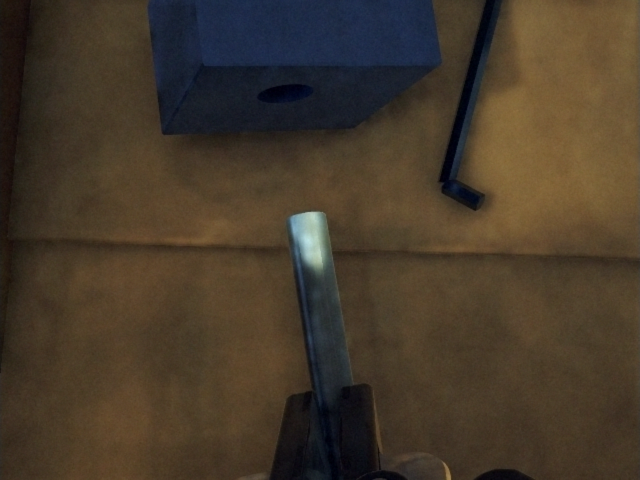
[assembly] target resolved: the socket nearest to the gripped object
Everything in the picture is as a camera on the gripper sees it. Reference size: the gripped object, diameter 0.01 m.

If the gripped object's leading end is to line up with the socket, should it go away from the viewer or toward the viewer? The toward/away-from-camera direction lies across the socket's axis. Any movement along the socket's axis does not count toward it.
toward

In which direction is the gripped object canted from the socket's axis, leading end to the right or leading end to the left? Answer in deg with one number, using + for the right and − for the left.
-1

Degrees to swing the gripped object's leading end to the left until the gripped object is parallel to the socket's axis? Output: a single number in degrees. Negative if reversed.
-1

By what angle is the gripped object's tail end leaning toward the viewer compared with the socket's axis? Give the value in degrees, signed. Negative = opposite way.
4

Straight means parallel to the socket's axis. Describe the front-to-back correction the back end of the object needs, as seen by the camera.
Leaning away from the camera
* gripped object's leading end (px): (305, 216)
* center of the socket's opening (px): (285, 93)
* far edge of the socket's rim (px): (286, 102)
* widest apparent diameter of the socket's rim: 57 px
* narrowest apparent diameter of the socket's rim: 17 px
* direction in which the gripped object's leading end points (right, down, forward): [-0.16, -0.97, 0.19]

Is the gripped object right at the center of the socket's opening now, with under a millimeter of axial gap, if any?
no
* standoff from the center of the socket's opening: 30.5 mm
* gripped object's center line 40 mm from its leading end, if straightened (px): (327, 382)
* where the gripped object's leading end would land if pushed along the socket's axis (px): (288, 95)
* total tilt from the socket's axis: 5°
